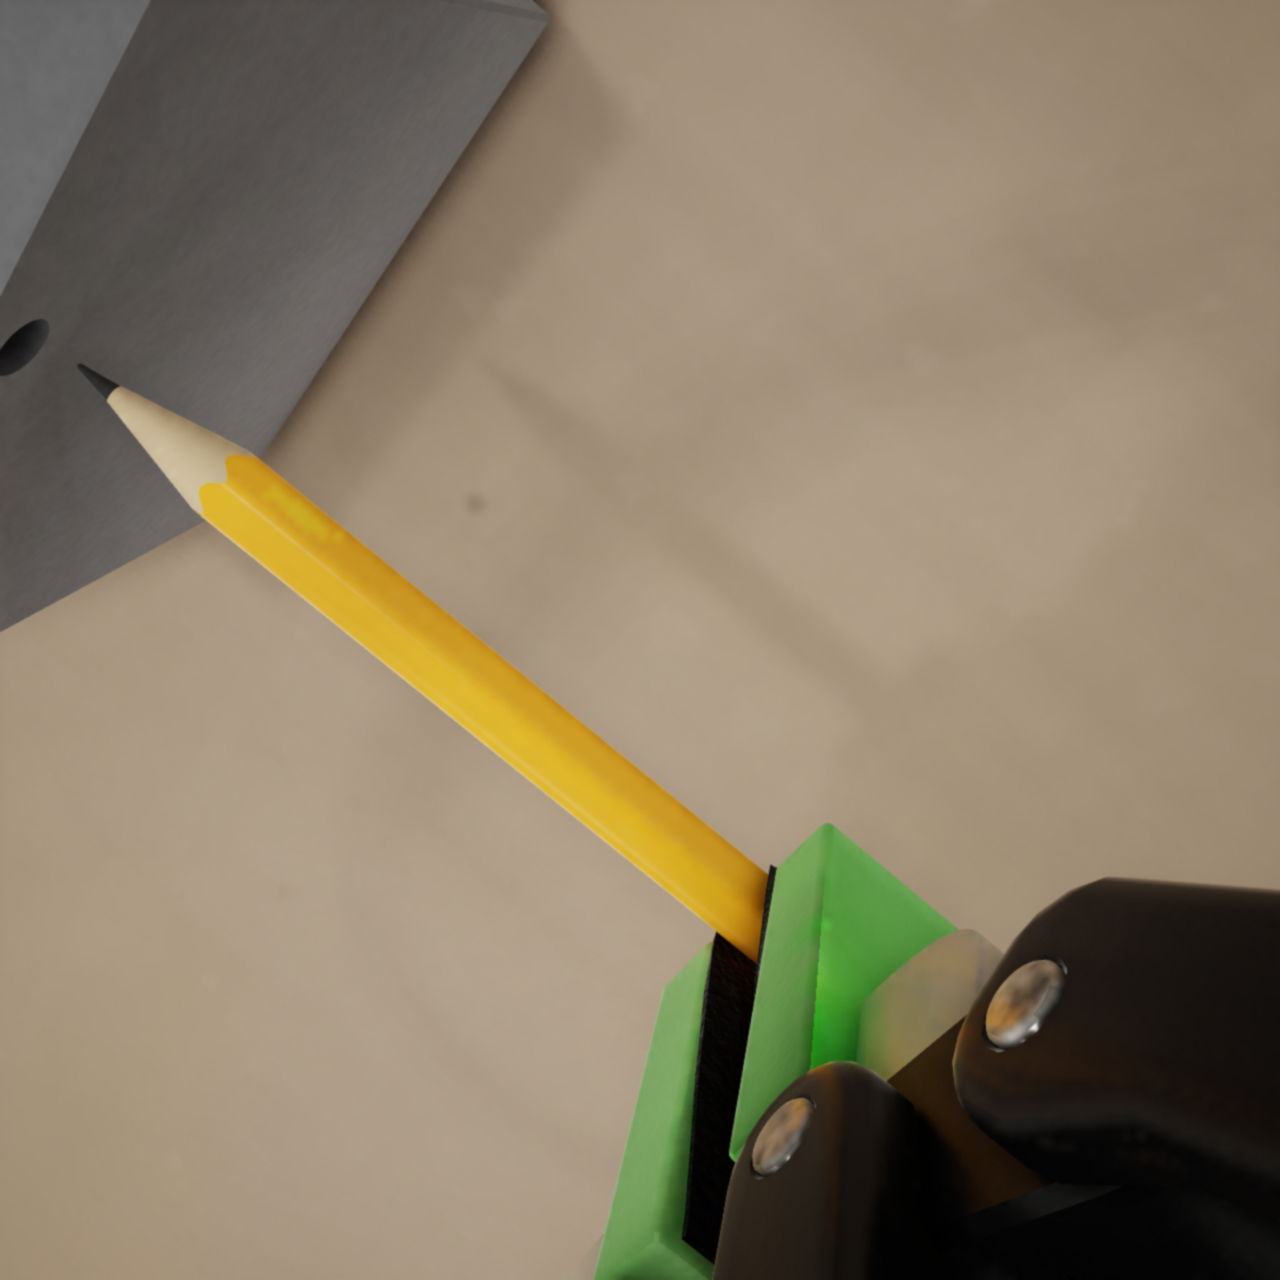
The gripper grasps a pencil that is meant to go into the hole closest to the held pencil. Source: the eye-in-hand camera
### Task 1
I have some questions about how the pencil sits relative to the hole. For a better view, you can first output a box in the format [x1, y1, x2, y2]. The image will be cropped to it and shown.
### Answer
[0, 160, 450, 610]
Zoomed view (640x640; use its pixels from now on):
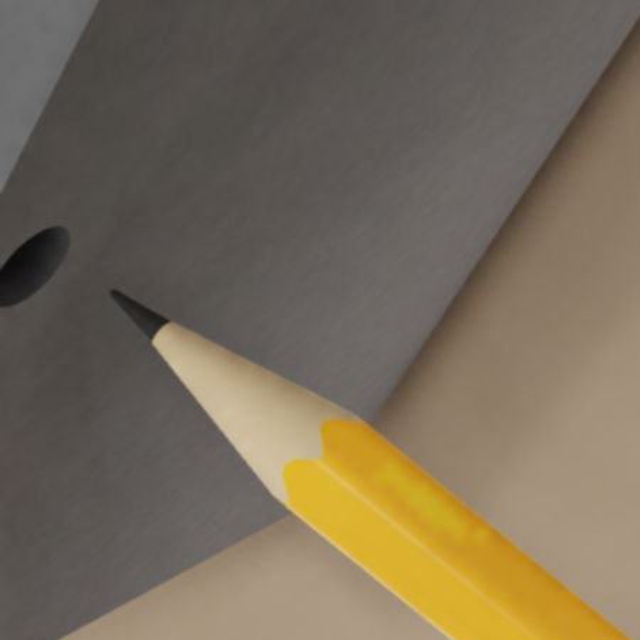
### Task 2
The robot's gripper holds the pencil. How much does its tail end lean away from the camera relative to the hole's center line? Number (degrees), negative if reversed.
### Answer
1
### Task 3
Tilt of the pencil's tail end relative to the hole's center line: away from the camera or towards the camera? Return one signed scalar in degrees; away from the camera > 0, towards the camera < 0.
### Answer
1
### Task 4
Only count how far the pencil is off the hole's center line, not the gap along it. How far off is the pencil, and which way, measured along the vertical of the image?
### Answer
1.9 mm toward the top
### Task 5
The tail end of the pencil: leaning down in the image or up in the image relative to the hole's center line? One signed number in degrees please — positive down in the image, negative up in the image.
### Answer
-1
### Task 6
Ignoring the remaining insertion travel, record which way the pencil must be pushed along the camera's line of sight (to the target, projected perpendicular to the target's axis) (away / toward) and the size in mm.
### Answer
Toward, 3.8 mm
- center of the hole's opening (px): x=31, y=267
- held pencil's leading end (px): x=109, y=289
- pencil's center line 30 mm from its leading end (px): x=504, y=609
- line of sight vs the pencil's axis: 71°
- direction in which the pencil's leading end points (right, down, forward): [-0.77, -0.63, -0.09]
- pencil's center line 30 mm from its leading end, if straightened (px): x=500, y=613
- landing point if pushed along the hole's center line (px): x=74, y=260
